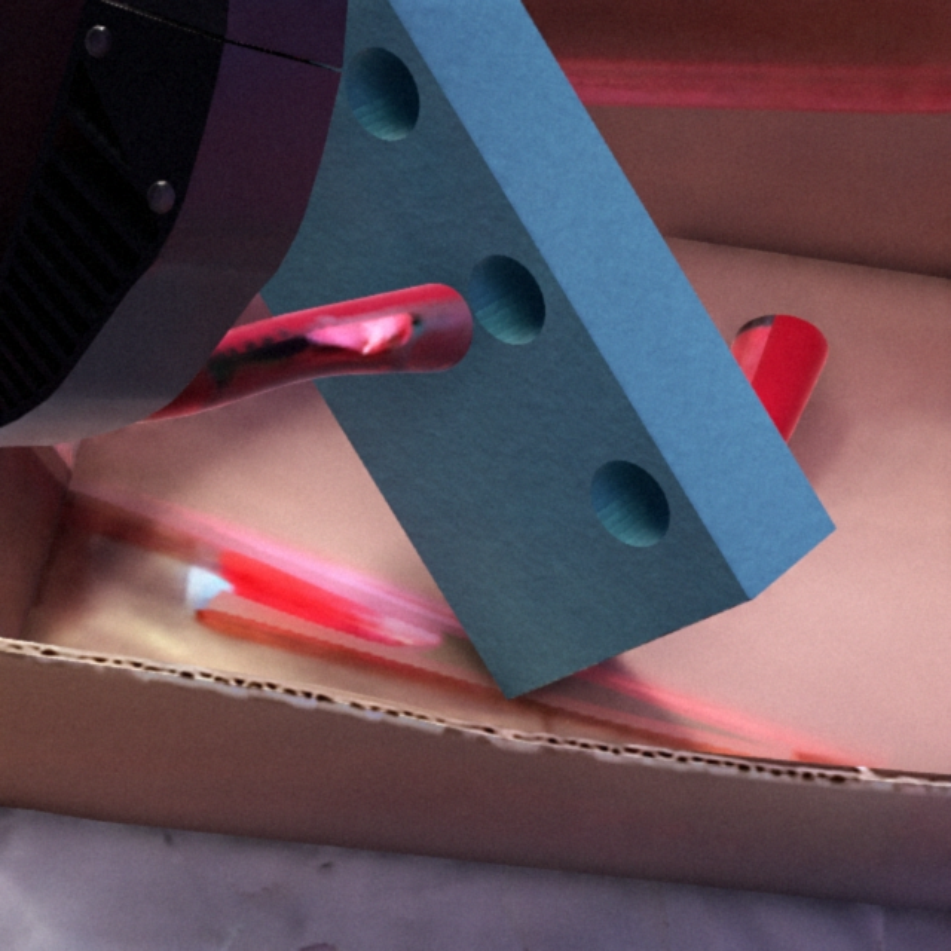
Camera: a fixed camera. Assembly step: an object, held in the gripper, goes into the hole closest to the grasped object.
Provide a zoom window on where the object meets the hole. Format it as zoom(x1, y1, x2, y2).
zoom(220, 150, 610, 540)
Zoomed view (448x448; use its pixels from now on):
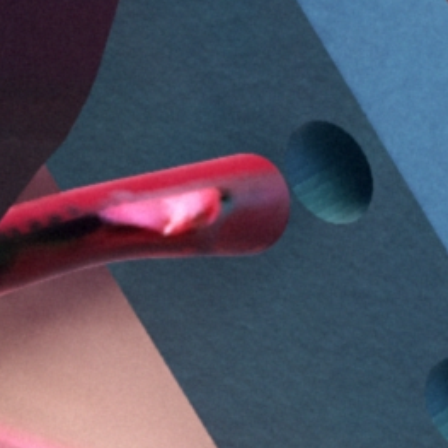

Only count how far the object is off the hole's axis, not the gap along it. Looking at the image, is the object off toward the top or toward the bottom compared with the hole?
It's off toward the top of the image.

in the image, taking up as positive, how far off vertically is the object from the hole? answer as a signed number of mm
+2.1 mm

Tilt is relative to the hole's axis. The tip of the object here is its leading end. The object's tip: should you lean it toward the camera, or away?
toward

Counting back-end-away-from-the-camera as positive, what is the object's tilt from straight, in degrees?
-19 degrees

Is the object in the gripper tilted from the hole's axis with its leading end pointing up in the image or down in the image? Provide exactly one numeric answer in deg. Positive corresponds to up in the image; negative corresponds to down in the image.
-11

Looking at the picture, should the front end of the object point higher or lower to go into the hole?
higher

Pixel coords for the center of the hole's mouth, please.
[328, 172]

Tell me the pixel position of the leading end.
[247, 204]

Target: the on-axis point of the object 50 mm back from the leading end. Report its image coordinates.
[79, 226]

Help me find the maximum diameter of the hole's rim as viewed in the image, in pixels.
110 px

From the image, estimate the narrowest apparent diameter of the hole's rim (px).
80 px

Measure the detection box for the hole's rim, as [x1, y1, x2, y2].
[285, 120, 373, 223]

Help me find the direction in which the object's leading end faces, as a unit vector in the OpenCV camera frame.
[0.46, -0.12, 0.88]

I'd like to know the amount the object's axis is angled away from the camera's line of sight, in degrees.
29°

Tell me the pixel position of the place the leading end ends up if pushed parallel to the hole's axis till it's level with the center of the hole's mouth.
[324, 160]
